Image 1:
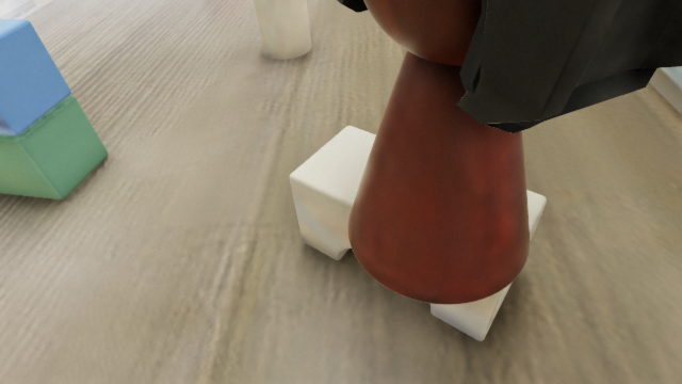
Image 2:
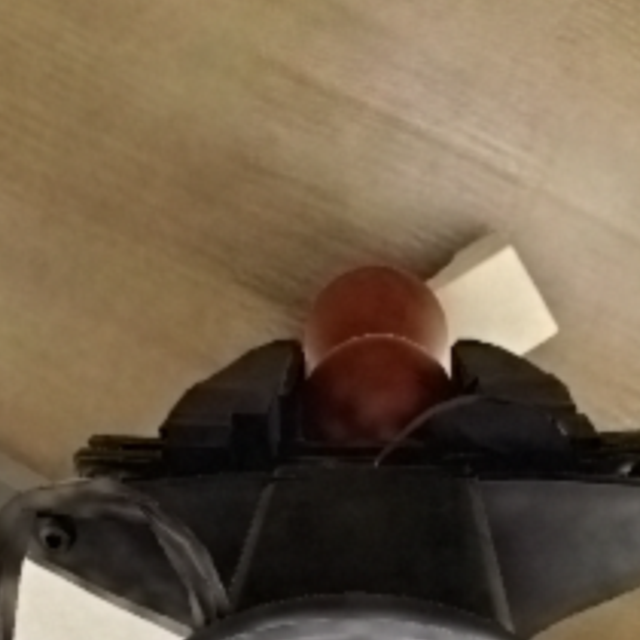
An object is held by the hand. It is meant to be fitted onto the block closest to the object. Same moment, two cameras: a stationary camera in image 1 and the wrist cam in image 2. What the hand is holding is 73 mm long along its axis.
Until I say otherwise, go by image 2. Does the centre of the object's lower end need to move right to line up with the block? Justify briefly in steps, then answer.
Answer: Leading end at x=376, y=335, block at x=442, y=346
Gap along the axis ≈ 3.2 mm
Pushed straight on, it lands at x=376, y=331
Its miss has a component of 62.8 px left
Scale that way ≈ 3.59 px/mm
Offset = 62.8 / 3.59 = 17.5 mm
Answer: Yes

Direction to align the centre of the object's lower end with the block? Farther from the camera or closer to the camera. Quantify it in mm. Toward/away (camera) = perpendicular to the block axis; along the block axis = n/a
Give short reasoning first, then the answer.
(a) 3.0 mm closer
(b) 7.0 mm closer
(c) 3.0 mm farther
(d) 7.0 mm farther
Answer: Image 2: leading end at x=376, y=335, block at x=442, y=346
Image 1: leading end at x=434, y=230, block at x=410, y=184
Let g be the gap along the axis, d the offset away from image 2's camera, and s the offset to the right in image 2
s ≈ -17.5 mm
In image 2 it looks -7.9 mm out along the axis: 0.31 g + 0.94 d + 0.13 s = -7.9
In image 1 it looks -9.8 mm out along the axis: 0.73 g + 0.44 d + 0.51 s = -9.8
Solving: g = 3.0 mm, d = -7.0 mm
Answer: d
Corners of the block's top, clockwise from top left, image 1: x=286, y=175, x=347, y=123, x=549, y=195, x=507, y=279
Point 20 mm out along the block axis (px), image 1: x=415, y=120
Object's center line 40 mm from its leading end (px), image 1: x=457, y=61
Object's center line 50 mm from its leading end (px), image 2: x=378, y=401
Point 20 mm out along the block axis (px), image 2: x=448, y=369
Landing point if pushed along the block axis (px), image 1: x=433, y=239
